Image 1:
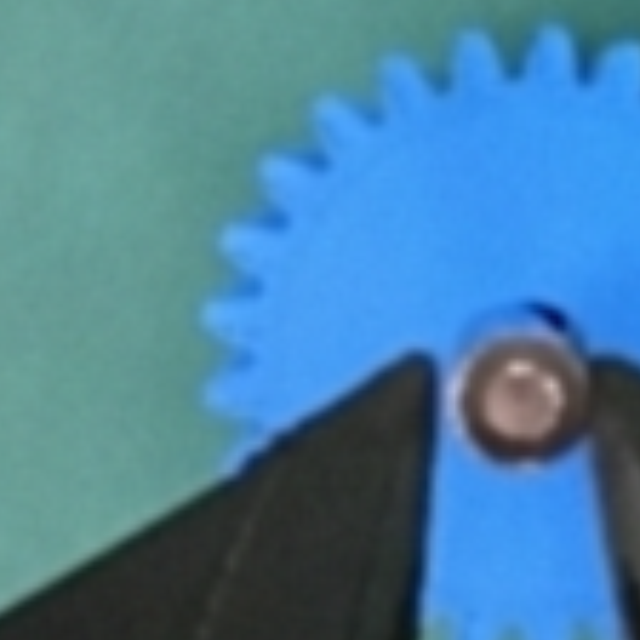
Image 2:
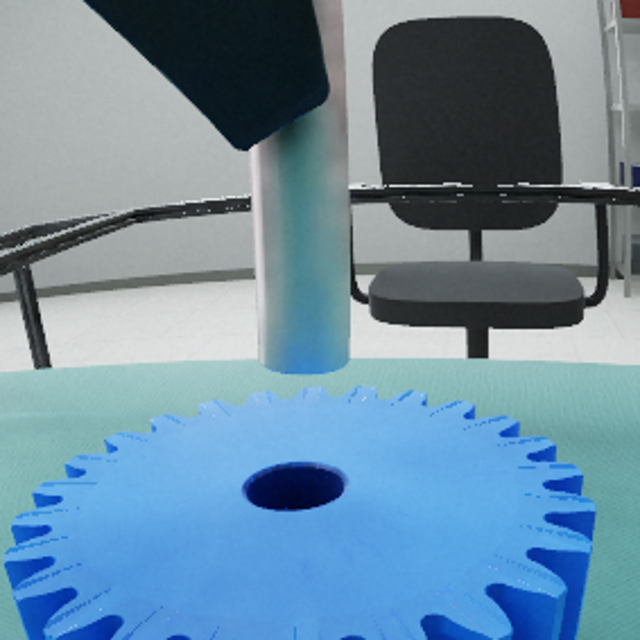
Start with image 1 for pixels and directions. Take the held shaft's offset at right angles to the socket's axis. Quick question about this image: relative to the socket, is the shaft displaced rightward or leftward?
It's displaced leftward.

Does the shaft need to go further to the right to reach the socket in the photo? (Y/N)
Y

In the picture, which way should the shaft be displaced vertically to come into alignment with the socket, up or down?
Down

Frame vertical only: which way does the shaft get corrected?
Toward the bottom

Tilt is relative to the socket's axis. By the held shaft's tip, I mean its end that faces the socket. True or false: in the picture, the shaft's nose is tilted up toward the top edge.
False

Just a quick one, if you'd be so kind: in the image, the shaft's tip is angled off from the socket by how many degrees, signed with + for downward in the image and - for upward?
+5°

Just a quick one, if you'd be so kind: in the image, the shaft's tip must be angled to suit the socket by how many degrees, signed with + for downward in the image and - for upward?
-5°
